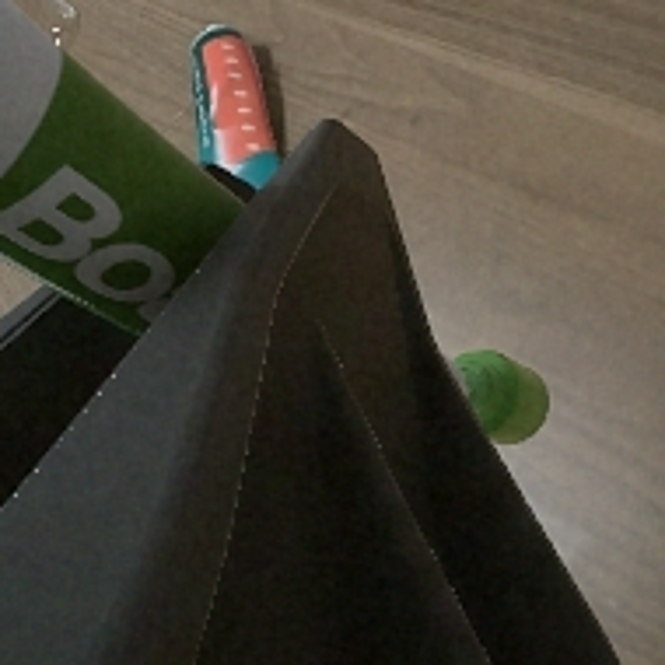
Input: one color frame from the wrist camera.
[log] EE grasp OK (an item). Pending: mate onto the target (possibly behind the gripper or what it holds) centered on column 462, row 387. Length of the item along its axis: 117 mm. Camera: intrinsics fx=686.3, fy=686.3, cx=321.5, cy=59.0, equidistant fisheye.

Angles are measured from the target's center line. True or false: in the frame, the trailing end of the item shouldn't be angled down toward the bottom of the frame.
False
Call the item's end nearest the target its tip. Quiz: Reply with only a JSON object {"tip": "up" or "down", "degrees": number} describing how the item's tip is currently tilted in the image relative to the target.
{"tip": "down", "degrees": 5.1}
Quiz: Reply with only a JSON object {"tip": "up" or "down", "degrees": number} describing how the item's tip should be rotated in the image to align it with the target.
{"tip": "up", "degrees": 5.1}
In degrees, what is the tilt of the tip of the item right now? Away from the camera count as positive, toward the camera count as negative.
-2.3°
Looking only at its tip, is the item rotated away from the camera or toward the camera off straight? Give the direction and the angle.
Toward the camera, 2.3°
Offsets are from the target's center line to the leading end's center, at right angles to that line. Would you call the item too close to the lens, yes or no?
No
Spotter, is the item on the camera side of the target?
No
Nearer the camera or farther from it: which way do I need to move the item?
Nearer the camera.
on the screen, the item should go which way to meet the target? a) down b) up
b
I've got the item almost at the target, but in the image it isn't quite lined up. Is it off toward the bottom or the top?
bottom
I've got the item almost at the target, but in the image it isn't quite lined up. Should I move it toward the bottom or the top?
top
